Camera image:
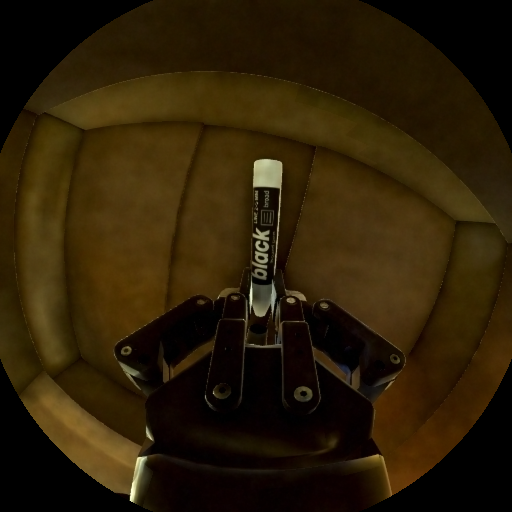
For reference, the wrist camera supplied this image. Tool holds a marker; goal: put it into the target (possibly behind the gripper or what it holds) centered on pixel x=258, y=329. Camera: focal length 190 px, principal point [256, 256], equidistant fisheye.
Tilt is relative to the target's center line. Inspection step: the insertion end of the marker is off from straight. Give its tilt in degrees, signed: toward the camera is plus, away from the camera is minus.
-5.5°
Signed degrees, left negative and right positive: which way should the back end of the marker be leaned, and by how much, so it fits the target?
+3.8°
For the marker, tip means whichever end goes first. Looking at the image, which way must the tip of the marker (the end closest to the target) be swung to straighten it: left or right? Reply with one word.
left
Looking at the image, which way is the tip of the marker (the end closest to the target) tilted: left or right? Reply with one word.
right
